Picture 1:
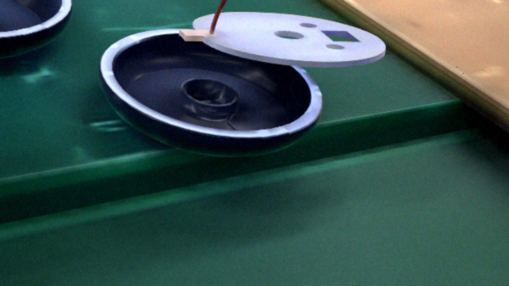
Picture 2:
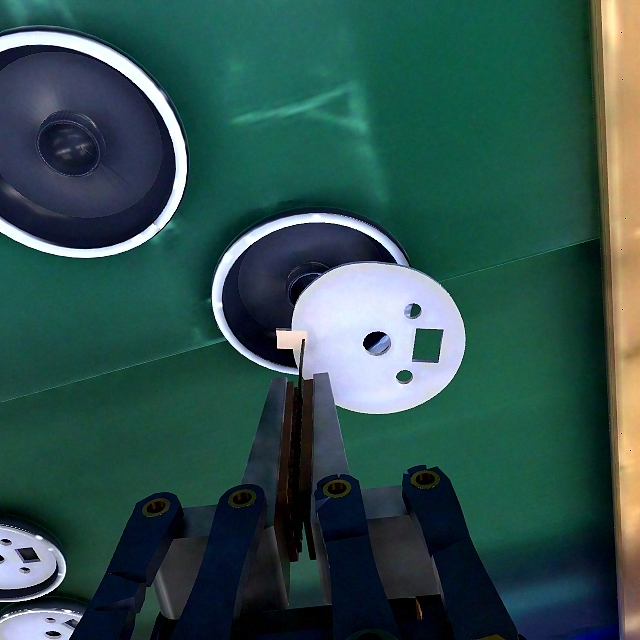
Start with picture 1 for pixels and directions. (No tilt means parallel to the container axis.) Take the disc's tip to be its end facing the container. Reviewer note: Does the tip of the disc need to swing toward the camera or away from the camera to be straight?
The tip needs to swing 9° away from the camera.

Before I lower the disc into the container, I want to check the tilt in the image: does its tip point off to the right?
Yes

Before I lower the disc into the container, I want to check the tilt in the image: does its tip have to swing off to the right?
No

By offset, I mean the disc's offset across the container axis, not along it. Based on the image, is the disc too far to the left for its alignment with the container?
No

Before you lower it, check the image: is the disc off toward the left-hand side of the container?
No

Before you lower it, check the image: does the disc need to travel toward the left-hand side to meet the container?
Yes

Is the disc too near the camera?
No

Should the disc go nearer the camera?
Yes
